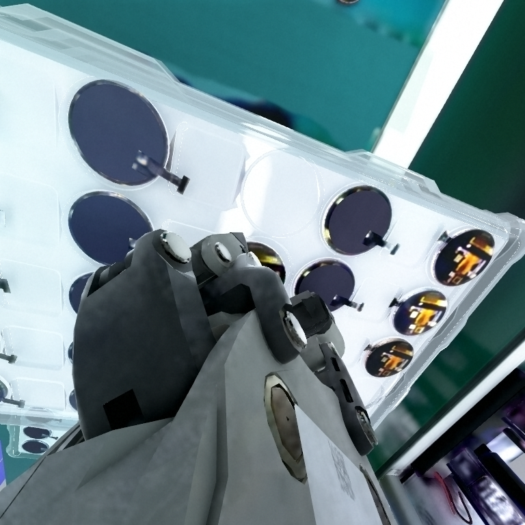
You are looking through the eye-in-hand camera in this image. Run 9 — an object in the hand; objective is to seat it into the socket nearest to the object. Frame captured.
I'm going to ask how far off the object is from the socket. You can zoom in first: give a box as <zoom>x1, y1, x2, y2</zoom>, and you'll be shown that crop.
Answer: <zoom>190, 180, 340, 330</zoom>
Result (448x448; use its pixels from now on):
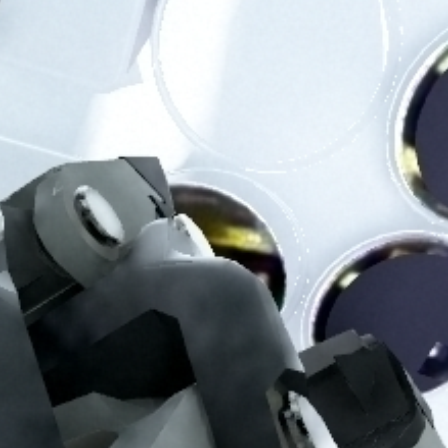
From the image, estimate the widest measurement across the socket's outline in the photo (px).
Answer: 216 px
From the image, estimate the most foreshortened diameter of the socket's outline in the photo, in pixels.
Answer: 192 px
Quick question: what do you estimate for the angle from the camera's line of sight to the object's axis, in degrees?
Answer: 25 degrees
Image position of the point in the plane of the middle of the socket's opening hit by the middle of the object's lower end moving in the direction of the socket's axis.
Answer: (178, 270)
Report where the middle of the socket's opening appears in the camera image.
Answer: (200, 274)
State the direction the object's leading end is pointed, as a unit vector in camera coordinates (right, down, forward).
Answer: [-0.01, -0.37, 0.93]
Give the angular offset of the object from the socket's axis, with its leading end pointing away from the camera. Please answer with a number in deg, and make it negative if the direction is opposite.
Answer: 2
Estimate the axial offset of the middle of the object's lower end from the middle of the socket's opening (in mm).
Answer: 6 mm
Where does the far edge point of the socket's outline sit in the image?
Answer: (210, 365)
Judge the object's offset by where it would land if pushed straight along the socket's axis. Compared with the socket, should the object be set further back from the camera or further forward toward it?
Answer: Further back
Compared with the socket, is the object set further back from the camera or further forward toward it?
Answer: Further forward
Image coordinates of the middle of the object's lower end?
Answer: (179, 281)
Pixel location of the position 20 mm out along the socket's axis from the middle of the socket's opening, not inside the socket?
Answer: (207, 317)
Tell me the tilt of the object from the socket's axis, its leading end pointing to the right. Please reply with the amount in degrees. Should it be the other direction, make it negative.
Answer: 5
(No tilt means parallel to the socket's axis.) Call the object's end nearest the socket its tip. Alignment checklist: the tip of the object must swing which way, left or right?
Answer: left
